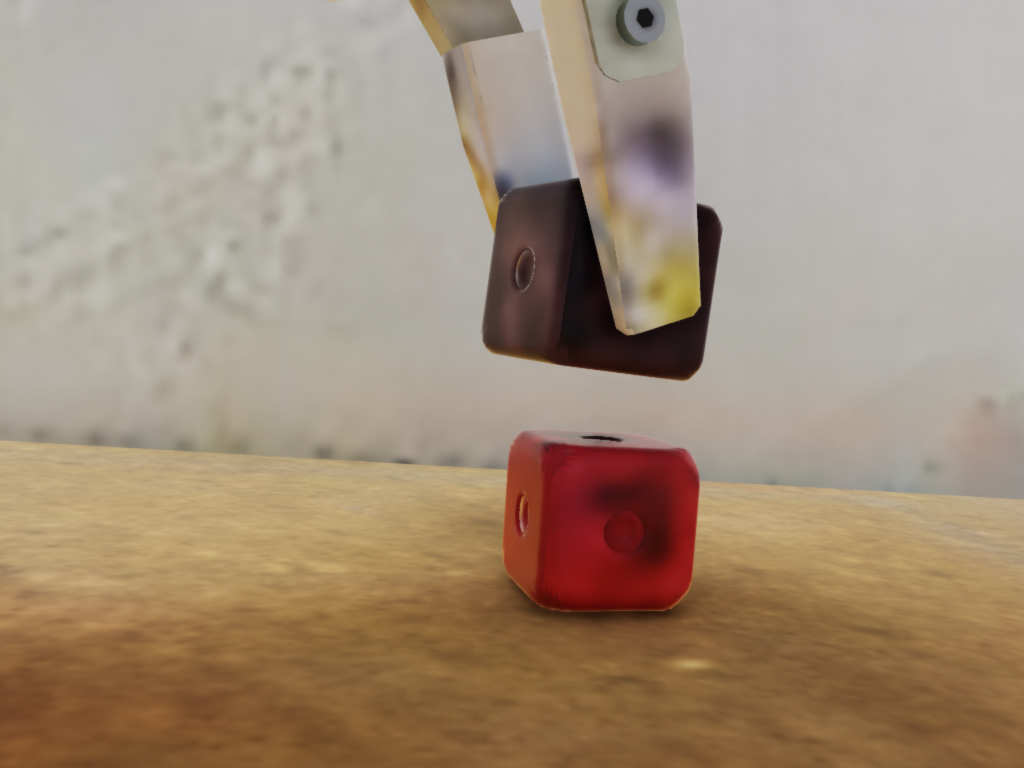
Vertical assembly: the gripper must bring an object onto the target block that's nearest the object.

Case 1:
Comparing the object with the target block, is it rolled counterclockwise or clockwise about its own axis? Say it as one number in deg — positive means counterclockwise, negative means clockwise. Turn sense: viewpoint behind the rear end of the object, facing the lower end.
12
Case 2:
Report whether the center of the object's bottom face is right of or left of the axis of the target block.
Left
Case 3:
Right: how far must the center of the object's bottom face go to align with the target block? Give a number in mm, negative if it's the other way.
4.5
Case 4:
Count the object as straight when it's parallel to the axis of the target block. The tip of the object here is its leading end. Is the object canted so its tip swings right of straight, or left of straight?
Left
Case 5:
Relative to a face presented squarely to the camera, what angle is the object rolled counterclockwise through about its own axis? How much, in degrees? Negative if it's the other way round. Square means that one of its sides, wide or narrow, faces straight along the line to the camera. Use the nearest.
32
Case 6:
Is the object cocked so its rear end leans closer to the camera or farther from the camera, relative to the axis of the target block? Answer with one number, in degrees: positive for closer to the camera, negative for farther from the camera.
-1
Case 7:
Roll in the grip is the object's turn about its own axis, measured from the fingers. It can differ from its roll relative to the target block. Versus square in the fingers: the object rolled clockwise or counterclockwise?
Counterclockwise
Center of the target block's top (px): (602,438)
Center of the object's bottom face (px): (585,367)
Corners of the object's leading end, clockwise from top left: (476,351), (609,368), (702,384), (555,365)
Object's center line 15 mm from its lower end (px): (595,295)
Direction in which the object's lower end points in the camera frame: [-0.14, 0.99, 0.04]
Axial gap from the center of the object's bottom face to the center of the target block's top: 15.0 mm
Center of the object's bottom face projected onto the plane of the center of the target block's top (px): (580,438)
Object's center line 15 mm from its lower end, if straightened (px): (590,295)
